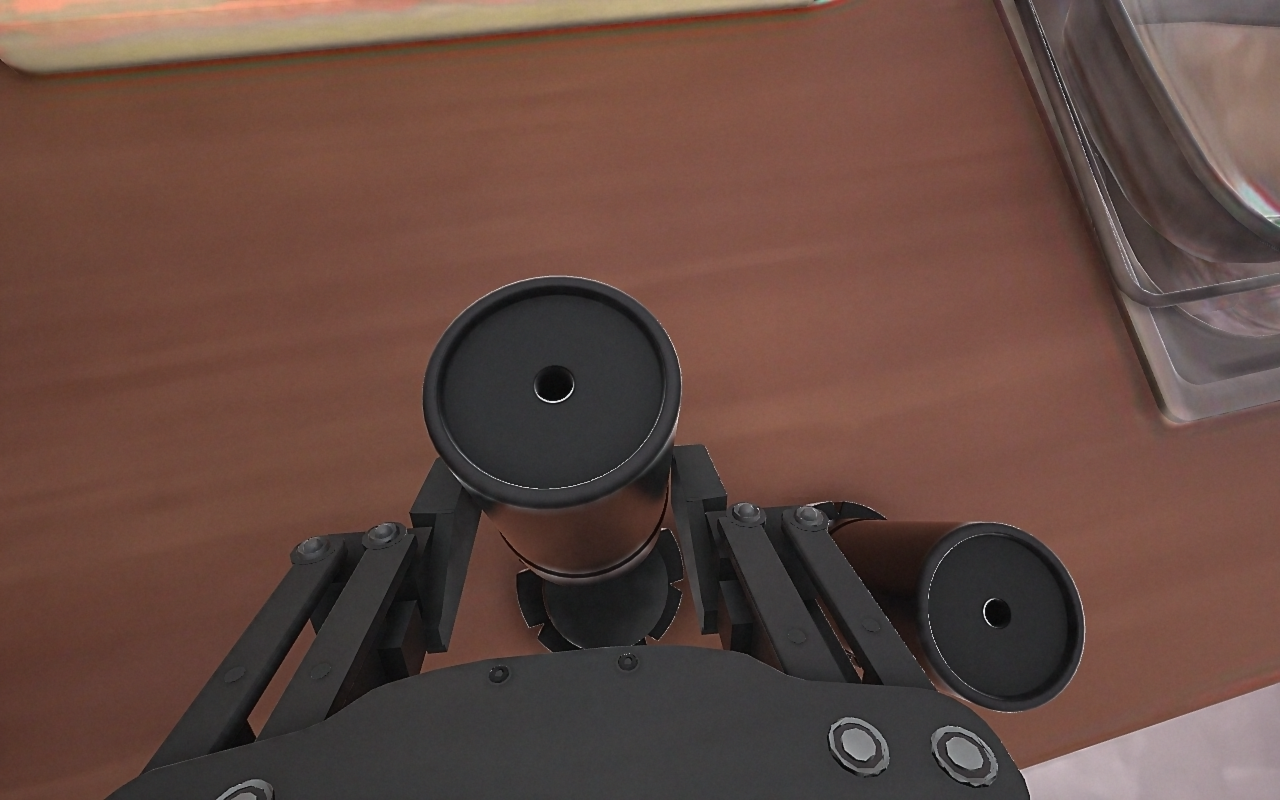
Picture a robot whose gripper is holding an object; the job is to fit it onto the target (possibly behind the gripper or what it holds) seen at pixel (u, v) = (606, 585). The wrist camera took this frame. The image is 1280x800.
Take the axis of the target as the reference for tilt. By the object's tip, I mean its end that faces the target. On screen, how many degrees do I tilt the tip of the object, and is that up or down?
13°, up
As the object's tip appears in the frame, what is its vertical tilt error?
Tip tilted down
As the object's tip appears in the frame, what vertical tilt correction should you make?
Tip tilted up
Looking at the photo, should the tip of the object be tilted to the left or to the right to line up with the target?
To the left.
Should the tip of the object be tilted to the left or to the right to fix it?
The tip should be tilted to the left.
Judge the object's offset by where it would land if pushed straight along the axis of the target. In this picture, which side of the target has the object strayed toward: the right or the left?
It has strayed toward the left.
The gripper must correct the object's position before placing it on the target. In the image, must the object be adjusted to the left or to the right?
To the right
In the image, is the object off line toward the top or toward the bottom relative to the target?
Toward the top
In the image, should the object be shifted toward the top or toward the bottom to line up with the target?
Toward the bottom
